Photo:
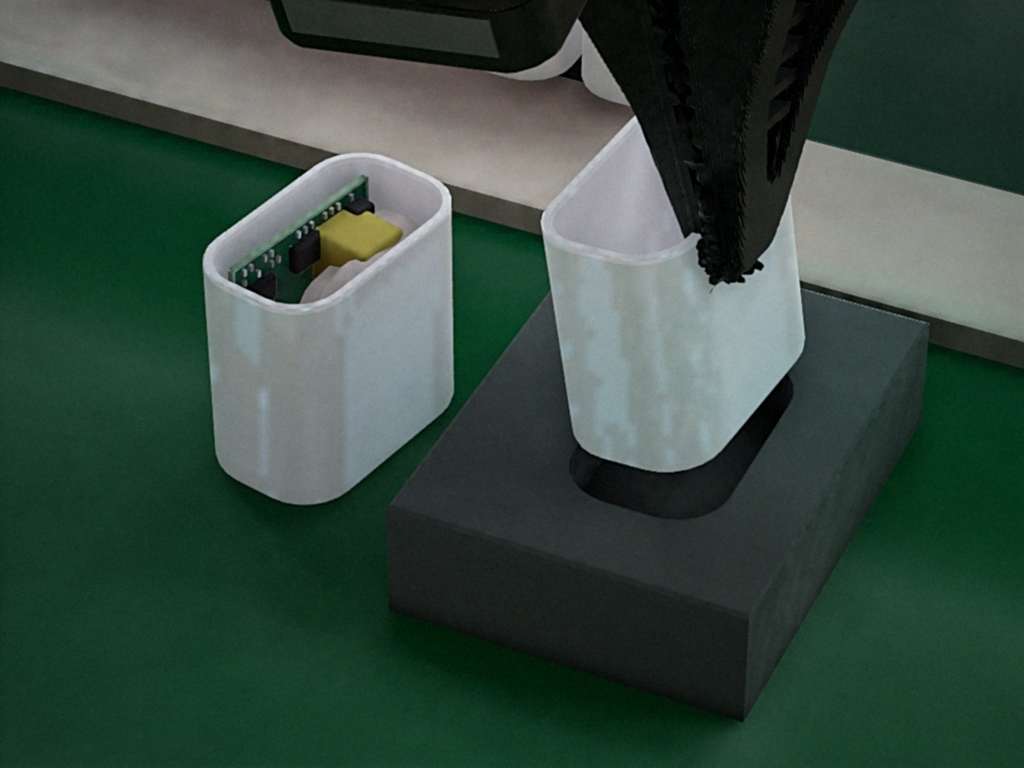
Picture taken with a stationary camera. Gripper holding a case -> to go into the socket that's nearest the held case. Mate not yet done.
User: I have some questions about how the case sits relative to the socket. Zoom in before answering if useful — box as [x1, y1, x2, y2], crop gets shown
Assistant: [410, 200, 920, 710]
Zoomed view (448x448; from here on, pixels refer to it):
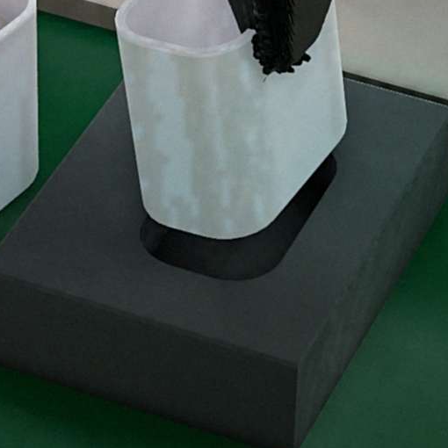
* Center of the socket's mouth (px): (239, 199)
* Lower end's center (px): (246, 165)
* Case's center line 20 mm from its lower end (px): (235, 78)
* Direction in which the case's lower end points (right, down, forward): [0.13, 0.80, 0.59]
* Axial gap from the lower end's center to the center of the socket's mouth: 4 mm
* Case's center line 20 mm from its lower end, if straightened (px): (249, 80)
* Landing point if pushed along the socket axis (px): (245, 180)

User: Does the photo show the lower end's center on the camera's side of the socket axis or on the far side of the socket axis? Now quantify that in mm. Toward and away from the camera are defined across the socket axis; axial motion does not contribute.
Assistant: Far side, 6 mm

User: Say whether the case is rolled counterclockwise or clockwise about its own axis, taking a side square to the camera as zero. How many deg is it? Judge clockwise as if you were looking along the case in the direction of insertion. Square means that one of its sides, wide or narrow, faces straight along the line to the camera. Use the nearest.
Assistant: Clockwise, 34°

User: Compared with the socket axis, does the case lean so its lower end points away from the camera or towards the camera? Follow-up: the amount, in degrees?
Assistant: Towards, 2°

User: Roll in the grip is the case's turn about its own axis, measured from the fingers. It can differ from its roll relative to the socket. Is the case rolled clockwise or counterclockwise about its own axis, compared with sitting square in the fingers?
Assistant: Clockwise

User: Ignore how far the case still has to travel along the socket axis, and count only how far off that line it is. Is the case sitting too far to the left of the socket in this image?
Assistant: No

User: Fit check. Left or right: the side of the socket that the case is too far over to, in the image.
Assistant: Right

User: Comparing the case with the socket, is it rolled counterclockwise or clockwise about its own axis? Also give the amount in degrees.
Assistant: Clockwise, 7°

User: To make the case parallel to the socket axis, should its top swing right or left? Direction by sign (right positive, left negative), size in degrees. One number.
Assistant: 8

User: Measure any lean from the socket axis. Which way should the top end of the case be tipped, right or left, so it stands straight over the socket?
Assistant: It should be tipped right.
